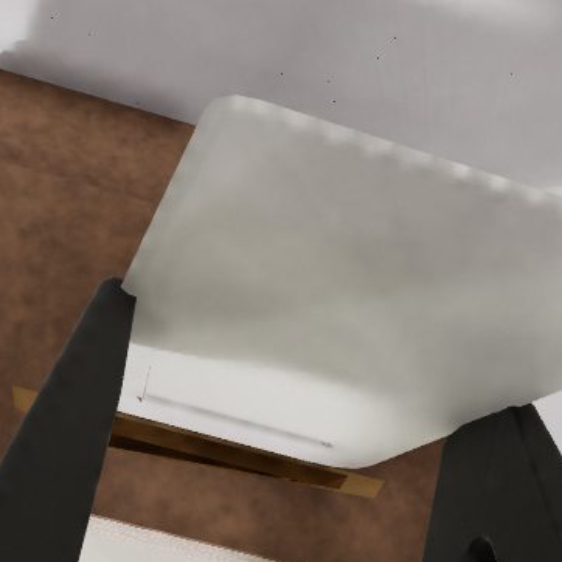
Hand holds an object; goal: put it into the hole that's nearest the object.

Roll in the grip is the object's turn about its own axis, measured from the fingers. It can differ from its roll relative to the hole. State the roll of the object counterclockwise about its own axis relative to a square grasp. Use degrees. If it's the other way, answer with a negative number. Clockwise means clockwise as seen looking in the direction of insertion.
0
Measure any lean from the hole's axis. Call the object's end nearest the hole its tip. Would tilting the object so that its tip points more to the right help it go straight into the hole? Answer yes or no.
yes
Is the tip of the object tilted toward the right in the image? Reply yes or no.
no
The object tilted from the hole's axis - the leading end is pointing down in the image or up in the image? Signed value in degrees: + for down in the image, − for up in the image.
1
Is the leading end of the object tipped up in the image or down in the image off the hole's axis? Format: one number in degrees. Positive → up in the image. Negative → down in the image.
-1
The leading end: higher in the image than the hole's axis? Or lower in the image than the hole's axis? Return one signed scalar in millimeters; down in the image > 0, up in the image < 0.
-1.5
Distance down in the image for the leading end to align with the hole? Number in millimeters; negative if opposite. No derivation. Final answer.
1.5
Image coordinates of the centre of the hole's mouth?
[197, 453]
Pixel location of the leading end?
[215, 435]
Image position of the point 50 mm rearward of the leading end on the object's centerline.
[338, 345]
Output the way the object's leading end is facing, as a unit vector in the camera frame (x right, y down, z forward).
[-0.24, 0.32, 0.92]
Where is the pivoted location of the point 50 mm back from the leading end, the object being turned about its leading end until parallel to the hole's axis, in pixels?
[309, 353]
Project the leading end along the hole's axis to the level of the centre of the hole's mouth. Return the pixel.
[206, 443]
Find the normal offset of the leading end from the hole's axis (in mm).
2.0 mm
